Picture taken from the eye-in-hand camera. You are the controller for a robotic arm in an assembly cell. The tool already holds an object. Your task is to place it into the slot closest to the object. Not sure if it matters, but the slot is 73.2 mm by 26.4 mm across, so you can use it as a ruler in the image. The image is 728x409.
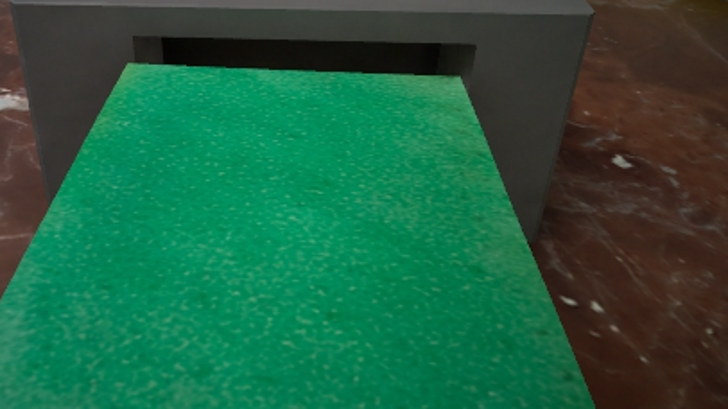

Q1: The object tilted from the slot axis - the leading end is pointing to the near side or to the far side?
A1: Far side

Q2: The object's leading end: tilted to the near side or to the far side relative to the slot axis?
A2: Far side

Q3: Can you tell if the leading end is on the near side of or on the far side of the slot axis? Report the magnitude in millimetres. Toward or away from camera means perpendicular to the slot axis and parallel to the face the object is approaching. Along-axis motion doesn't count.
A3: 0.0 mm

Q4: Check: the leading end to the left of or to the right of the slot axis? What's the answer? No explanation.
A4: Left

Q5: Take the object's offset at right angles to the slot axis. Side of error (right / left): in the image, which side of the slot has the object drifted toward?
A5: Left

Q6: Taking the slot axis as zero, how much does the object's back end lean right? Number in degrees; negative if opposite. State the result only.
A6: -1
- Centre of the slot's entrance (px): (302, 93)
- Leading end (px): (291, 115)
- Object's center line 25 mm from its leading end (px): (288, 176)
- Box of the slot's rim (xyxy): [132, 35, 477, 147]
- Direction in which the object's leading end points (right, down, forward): [0.05, -0.49, 0.87]
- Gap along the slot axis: 9.0 mm
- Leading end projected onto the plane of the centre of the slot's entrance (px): (291, 94)
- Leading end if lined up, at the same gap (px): (302, 114)
